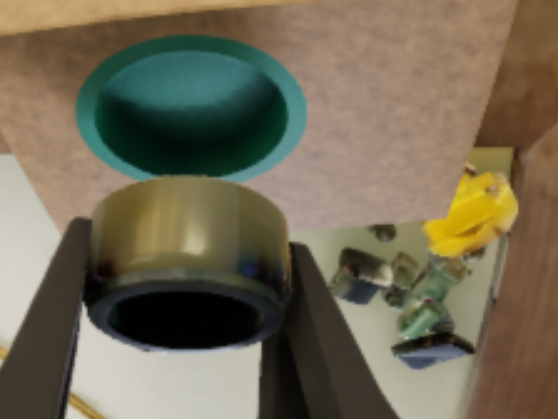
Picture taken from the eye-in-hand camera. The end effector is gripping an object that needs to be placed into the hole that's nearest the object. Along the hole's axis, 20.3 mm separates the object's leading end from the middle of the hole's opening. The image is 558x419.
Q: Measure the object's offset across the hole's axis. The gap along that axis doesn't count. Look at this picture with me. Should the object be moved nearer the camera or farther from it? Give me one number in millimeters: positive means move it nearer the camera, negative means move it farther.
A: +6 mm

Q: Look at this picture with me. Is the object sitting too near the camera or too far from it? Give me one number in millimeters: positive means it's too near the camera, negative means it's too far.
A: -6 mm

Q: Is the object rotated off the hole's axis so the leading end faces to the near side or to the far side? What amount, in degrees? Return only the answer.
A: 0 deg
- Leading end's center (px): [188, 230]
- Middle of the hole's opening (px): [191, 123]
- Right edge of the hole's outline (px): [287, 124]
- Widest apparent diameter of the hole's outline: 194 px
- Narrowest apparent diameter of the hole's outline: 129 px
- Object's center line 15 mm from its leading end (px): [185, 307]
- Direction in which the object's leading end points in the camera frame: [0.04, -0.80, 0.59]
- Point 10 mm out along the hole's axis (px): [190, 164]
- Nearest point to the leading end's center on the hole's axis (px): [189, 213]
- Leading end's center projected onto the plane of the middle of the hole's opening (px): [189, 141]
